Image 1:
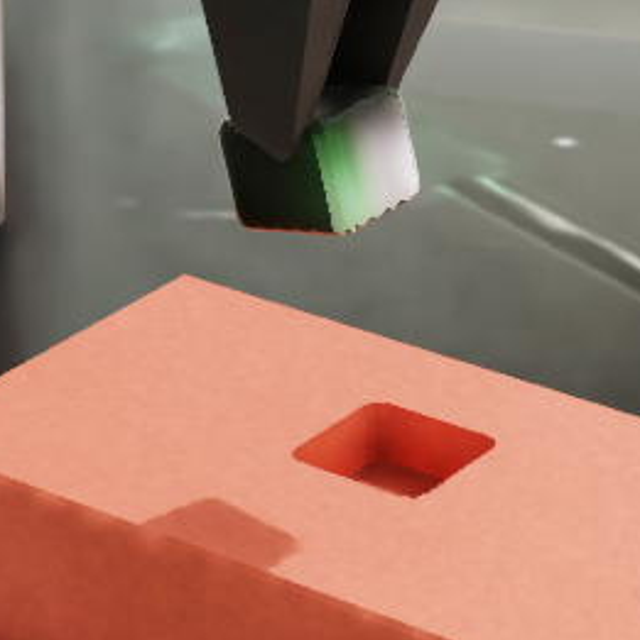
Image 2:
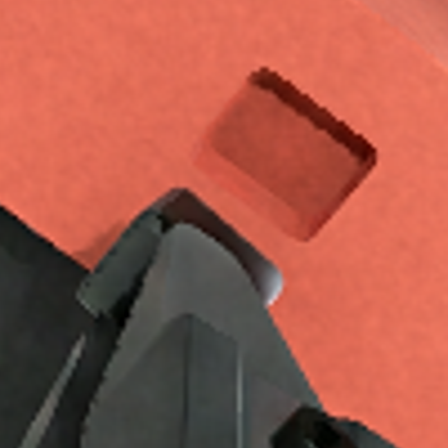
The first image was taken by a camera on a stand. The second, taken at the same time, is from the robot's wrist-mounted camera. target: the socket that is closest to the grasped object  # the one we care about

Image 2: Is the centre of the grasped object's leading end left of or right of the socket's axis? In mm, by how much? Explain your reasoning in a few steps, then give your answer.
Leading end at (201, 269), socket at (283, 156)
Gap along the axis ≈ 25.5 mm
Pushed straight in, it lands at (242, 167)
Its miss has a component of 34.2 px left
Scale that way ≈ 9.59 px/mm
Offset = 34.2 / 9.59 = 3.6 mm
=> 3.6 mm left
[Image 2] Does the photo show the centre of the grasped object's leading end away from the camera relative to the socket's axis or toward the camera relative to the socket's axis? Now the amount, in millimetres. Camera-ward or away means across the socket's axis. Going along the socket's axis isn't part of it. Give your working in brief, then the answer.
Image 2: leading end at (201, 269), socket at (283, 156)
Image 1: leading end at (331, 215), socket at (393, 448)
Let g be the gap along the axis, d the offset away from image 2's camera, and s the offset to the right in image 2
s ≈ -3.6 mm
In image 2 it looks 12.7 mm out along the axis: 0.4 g + 0.92 d + 0.02 s = 12.7
In image 1 it looks 21.8 mm out along the axis: 0.88 g - 0.44 d - 0.19 s = 21.8
Solving: g = 25.4 mm, d = 2.8 mm
=> 2.8 mm away
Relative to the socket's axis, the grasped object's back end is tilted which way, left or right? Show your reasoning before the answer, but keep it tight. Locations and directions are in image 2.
Leading end at (201, 269)
10 mm back along its center line: (165, 301)
If it were straight, that would be at (182, 316)
The difference has a component of 21.0 px left
At about 11.21 px/mm, that's 21.0 / 11.21 = 1.9 mm
Its back end leans asin(1.9 / 10) = 11° that way, so its leading end points right
=> Left
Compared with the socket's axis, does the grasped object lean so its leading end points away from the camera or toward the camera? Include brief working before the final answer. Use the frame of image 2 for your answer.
Leading end at (201, 269)
10 mm back along its center line: (165, 301)
If it were straight, that would be at (182, 316)
The difference has a component of 6.6 px toward the camera
At about 9.85 px/mm, that's 6.6 / 9.85 = 0.7 mm
Its back end leans asin(0.7 / 10) = 4° that way, so its leading end points away from the camera
=> Away
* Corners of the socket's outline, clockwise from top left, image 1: (283, 456), (374, 398), (504, 440), (414, 501)
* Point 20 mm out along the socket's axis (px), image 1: (382, 260)
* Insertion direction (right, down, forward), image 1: [0.03, 0.86, 0.51]
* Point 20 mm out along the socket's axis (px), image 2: (255, 233)
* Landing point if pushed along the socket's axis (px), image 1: (348, 457)
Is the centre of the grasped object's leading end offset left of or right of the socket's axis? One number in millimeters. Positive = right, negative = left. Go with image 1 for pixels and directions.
-4.4
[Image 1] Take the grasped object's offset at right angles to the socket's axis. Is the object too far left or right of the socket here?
left
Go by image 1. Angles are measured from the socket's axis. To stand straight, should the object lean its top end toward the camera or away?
toward
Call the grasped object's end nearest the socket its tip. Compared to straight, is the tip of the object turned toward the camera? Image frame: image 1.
Yes
